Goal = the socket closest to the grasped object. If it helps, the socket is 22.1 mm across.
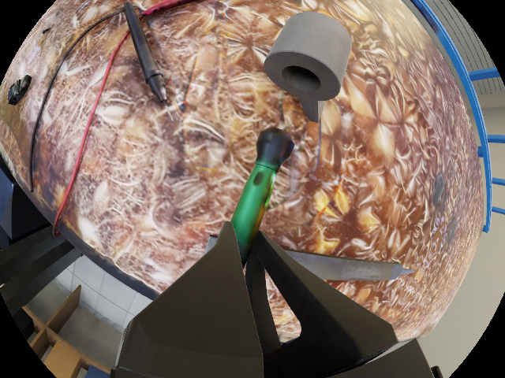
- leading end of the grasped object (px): [279, 132]
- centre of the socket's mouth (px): [301, 79]
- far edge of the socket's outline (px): [297, 88]
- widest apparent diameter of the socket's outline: 41 px
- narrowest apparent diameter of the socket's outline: 22 px
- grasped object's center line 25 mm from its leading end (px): [262, 177]
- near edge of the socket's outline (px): [305, 68]
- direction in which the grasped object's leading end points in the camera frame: [0.35, -0.94, -0.04]
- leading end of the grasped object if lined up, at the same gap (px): [280, 130]
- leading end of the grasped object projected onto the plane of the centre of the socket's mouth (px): [299, 83]
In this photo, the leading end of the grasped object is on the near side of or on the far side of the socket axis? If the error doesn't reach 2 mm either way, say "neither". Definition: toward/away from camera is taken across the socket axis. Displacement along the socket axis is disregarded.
far side
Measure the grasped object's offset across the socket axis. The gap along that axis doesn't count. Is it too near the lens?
No
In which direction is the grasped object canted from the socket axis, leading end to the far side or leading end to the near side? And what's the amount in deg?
1° to the far side
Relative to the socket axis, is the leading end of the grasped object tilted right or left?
left
